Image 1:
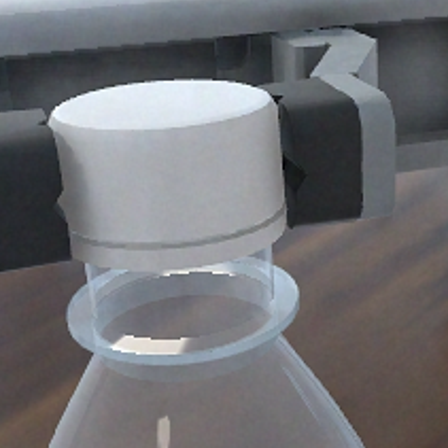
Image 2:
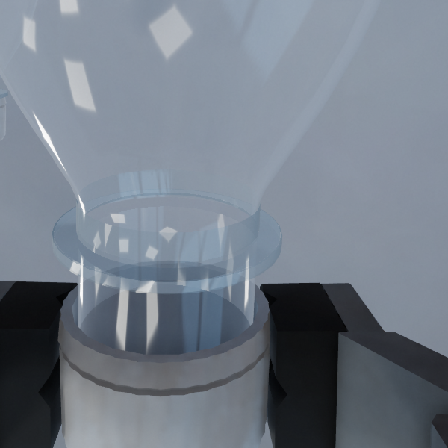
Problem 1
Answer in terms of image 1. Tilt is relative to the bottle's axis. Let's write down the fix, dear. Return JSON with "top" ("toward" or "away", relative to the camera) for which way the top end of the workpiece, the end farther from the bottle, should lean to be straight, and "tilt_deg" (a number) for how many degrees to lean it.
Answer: {"top": "toward", "tilt_deg": 4.2}
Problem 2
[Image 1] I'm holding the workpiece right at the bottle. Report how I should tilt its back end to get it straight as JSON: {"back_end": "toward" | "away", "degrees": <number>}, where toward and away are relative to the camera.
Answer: {"back_end": "toward", "degrees": 4.2}
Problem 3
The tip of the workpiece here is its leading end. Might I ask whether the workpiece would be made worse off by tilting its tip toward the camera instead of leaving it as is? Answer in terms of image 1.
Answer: Yes
